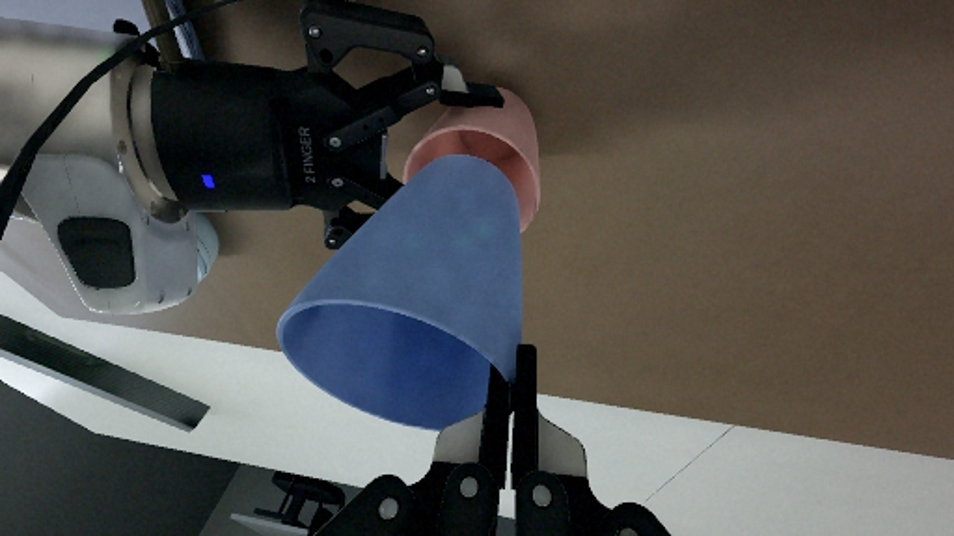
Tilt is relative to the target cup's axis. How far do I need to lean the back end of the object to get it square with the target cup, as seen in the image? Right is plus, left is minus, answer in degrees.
1.6°

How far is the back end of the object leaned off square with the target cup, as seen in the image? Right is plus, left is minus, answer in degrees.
-1.6°

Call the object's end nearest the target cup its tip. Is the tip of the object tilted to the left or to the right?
The tip is tilted to the right.

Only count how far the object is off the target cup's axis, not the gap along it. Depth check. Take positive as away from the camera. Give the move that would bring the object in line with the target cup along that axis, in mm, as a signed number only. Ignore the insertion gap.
+4.6

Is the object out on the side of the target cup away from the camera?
No

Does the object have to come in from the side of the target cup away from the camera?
No

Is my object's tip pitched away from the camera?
No.
